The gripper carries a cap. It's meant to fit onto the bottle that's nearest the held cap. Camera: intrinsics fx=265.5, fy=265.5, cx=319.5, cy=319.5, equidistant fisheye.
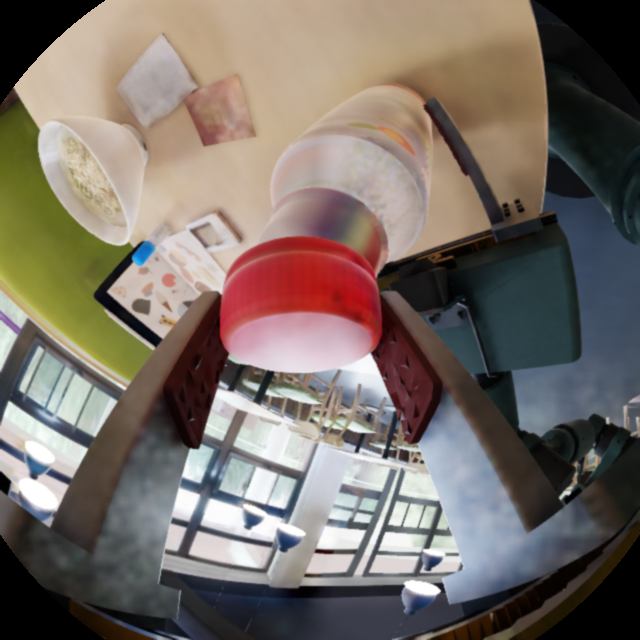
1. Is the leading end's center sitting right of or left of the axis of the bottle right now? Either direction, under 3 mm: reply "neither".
neither

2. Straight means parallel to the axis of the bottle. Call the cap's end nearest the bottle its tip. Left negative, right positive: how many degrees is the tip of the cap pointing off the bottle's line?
-21°

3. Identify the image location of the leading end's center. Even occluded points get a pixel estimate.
(300, 291)

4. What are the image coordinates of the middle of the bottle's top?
(312, 270)

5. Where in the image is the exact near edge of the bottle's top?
(333, 228)

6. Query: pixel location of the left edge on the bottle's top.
(257, 243)

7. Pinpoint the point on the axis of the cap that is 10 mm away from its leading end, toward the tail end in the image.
(300, 323)

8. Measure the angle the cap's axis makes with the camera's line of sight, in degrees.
54

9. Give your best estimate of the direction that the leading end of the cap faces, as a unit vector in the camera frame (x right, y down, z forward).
[-0.05, -0.87, 0.50]

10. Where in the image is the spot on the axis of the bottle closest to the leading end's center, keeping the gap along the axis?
(301, 292)

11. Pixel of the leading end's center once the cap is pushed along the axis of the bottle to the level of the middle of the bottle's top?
(311, 269)
